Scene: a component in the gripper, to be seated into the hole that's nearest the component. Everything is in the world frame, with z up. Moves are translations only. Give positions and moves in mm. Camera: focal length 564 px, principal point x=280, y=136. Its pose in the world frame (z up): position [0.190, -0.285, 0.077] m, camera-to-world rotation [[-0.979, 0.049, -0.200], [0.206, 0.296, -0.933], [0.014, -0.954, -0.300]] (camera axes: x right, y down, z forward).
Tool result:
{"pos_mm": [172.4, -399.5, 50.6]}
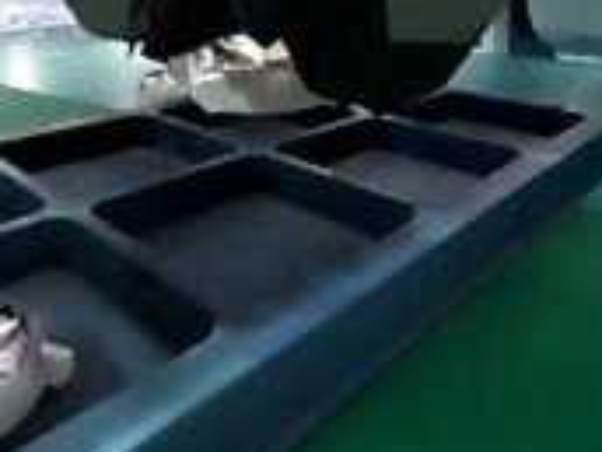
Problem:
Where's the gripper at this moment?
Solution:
[172.4, -399.5, 50.6]
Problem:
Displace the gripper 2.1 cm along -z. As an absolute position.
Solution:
[172.4, -399.5, 29.6]
